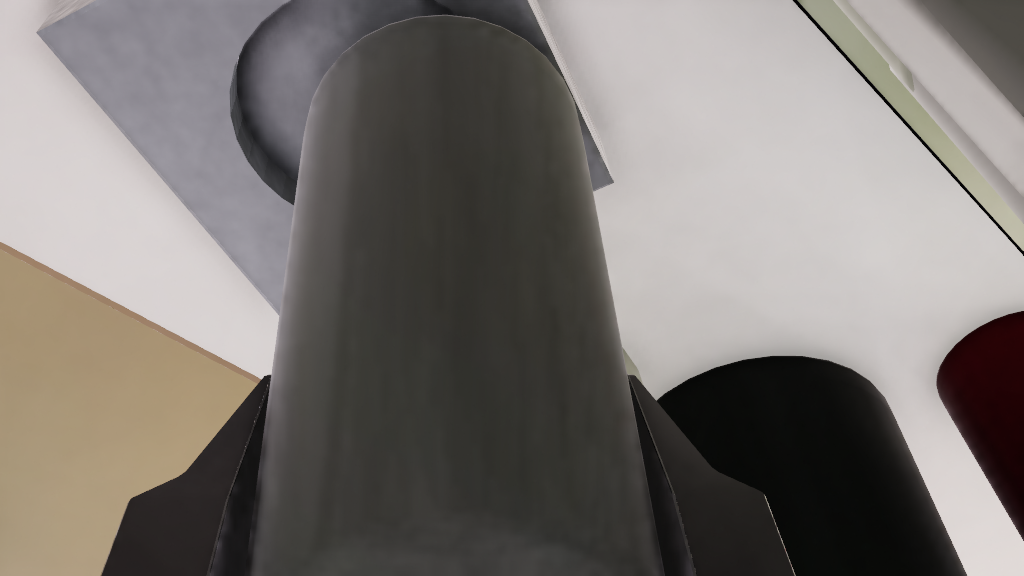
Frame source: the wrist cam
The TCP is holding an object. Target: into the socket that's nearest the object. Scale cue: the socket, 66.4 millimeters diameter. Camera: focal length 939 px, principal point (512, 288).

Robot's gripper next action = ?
Shift the object 17.2 mm to the left and 3.8 mm further from the camera. Then slide it straight in.

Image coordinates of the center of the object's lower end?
(444, 141)

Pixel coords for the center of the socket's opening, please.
(371, 116)

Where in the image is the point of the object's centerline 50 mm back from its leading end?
(448, 276)

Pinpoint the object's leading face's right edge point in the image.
(576, 145)

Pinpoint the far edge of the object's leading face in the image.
(439, 248)

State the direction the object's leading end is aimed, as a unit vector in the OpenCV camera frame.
[-0.07, -0.63, 0.78]

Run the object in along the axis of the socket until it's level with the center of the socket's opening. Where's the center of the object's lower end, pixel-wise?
(442, 105)

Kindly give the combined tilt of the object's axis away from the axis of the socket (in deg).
0.6°
